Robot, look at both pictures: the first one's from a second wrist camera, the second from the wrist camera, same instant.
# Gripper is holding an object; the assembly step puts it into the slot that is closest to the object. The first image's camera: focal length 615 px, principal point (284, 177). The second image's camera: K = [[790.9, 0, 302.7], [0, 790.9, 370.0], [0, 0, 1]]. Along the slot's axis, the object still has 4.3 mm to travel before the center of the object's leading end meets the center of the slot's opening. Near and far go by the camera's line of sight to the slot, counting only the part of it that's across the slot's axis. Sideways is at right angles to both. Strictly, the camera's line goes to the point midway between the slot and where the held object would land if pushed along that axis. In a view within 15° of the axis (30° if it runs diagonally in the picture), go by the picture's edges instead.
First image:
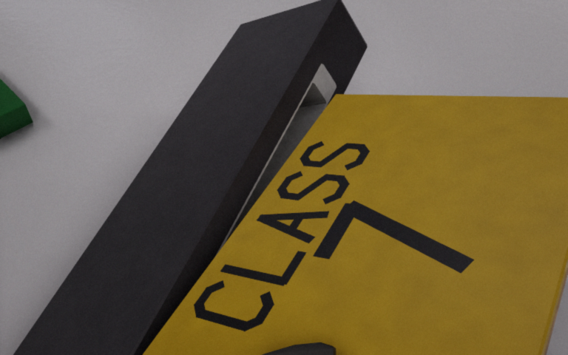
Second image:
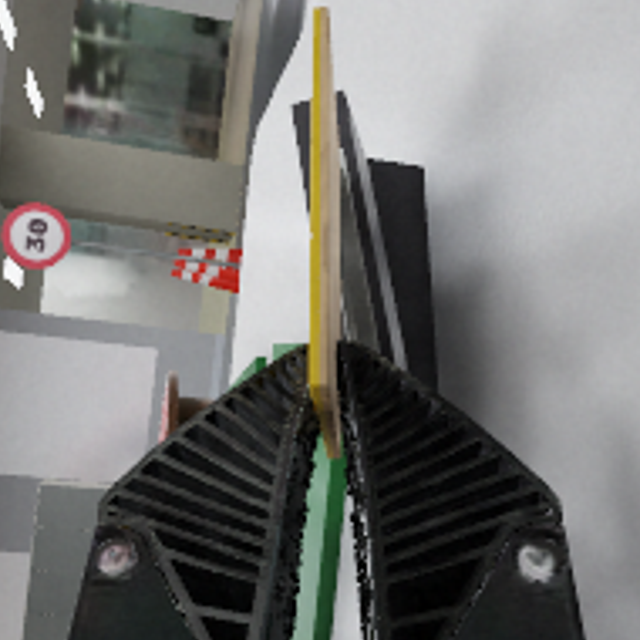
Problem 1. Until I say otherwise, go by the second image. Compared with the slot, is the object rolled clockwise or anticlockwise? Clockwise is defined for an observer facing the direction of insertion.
clockwise

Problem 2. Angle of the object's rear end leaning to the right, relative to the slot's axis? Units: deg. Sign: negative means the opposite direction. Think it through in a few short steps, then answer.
Leading end at (334, 302)
50 mm back along its center line: (319, 178)
If it were straight, that would be at (266, 181)
The difference has a component of 47.8 px to the right
At about 6.04 px/mm, that's 47.8 / 6.04 = 7.9 mm
Its rear end leans asin(7.9 / 50) = 9° that way, so its leading end points to the left
Final answer: 9

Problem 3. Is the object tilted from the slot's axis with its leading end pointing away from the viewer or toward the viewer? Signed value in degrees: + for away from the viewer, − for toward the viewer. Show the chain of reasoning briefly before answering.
If it were straight, the object would be seen about 28° from end-on
It's seen about 24° from end-on
Its rear end leans 28 - 24 = 4° toward the viewer, so its leading end points away from the viewer
Final answer: 4

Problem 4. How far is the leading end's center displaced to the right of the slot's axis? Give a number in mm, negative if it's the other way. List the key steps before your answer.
Leading end at (334, 302), slot at (356, 304)
Gap along the axis ≈ 4.3 mm
Pushed straight in, it lands at (338, 309)
Its miss has a component of 18.3 px to the left
Scale that way ≈ 4.38 px/mm
Offset = 18.3 / 4.38 = 4.2 mm
Final answer: -4.2
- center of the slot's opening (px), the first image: (243, 235)
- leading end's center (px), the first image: (247, 221)
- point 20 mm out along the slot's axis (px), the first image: (334, 236)
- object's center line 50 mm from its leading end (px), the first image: (566, 273)
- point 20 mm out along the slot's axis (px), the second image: (337, 265)
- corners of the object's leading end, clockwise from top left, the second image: (327, 164), (340, 164), (341, 459), (327, 459)
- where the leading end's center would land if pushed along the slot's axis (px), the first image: (229, 221)

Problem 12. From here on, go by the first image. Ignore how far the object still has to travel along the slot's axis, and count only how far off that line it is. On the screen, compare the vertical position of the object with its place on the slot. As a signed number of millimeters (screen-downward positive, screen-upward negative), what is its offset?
-2.5 mm

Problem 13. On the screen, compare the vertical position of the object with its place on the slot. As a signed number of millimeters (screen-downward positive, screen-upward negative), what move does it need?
+2.5 mm
